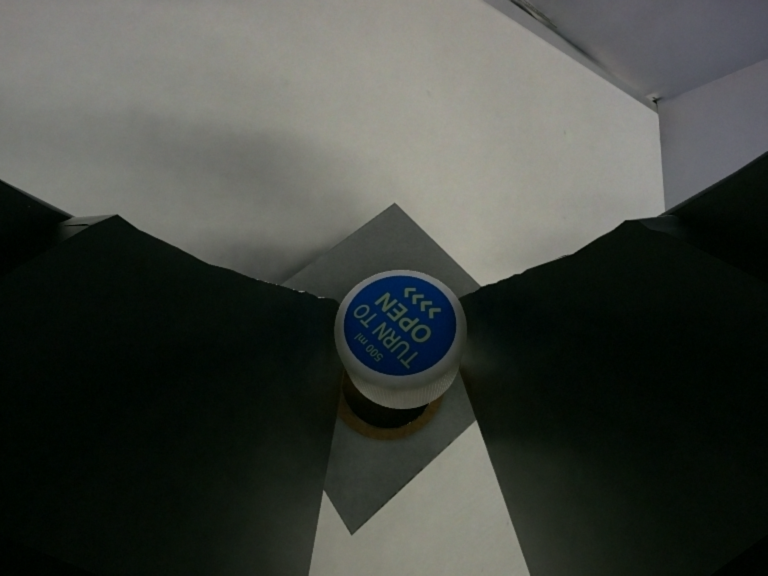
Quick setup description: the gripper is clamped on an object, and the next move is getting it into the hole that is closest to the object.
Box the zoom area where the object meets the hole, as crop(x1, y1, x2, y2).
crop(270, 190, 550, 470)
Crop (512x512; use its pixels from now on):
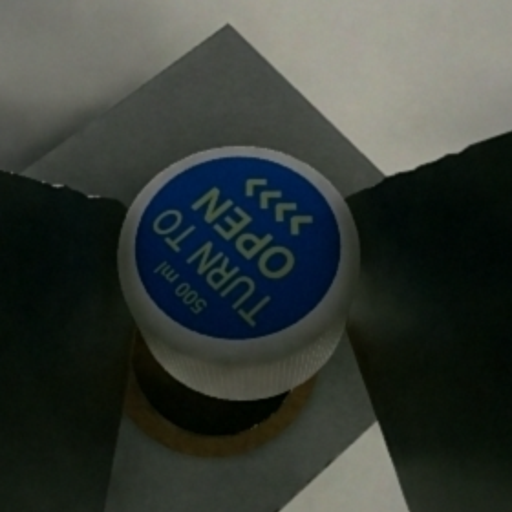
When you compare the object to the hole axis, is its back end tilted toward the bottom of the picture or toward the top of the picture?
Up
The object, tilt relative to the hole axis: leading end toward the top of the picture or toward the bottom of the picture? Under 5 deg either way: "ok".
Down
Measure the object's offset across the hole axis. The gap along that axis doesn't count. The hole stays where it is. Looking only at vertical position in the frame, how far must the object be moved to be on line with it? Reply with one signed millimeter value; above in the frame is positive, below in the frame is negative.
-3.7 mm
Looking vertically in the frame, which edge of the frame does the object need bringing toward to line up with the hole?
The bottom edge
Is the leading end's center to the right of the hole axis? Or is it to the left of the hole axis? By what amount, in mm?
6.1 mm right
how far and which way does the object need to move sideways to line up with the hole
6.1 mm left
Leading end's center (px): [240, 291]
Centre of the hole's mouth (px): [211, 336]
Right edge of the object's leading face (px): [347, 289]
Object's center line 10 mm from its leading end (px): [238, 260]
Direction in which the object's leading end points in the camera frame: [0.08, 0.56, 0.82]
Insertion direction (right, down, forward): [0.08, 0.37, 0.93]
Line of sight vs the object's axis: 23 deg
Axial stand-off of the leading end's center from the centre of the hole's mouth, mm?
Can't tell exactly when looking along the axis: probably 16 to 28 mm. A look from the side would settle it.
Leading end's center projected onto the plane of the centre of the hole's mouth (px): [244, 315]
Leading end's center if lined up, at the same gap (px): [198, 318]
